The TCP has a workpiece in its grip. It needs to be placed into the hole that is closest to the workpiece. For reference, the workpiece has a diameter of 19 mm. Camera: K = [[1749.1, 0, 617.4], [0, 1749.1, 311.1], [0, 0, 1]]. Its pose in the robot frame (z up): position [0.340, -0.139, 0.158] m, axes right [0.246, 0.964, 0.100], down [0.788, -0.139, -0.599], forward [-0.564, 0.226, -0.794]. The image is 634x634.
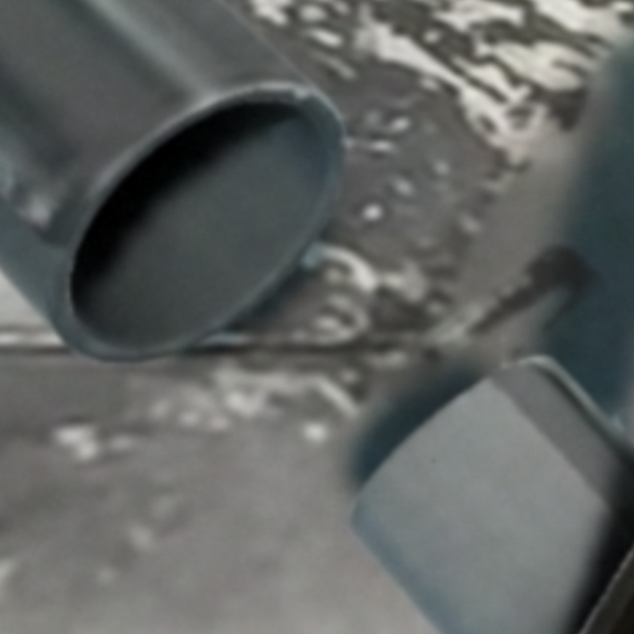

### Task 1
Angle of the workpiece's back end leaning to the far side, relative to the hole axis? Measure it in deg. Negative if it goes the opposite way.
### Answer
6

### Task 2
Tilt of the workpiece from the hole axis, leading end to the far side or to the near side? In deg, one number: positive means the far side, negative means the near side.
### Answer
-6

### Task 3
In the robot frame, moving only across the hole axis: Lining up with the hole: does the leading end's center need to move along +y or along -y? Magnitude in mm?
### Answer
1.3 mm -y

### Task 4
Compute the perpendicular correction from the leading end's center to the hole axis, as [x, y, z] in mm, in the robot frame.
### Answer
[0.7, -1.3, -1.3]

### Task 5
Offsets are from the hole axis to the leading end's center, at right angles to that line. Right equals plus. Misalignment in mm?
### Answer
1.9 mm

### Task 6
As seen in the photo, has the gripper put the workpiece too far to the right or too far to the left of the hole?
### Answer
It has put it too far to the right.

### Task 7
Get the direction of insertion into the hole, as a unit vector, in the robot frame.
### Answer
[-0.88, -0.48, 0.01]

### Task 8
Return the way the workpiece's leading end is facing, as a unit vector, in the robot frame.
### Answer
[-0.87, -0.48, 0.13]

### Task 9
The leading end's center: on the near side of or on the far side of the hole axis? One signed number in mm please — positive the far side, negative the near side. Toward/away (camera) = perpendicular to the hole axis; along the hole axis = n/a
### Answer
-0.6

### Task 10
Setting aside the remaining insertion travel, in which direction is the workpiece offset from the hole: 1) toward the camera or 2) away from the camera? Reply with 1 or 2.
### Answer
1
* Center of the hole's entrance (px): [208, 229]
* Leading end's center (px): [449, 441]
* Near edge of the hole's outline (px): [141, 162]
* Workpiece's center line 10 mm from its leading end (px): [540, 543]
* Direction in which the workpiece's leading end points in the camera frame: [-0.67, -0.69, 0.28]
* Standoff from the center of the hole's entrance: 27.4 mm
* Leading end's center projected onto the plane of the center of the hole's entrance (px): [222, 210]
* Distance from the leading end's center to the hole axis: 2.0 mm
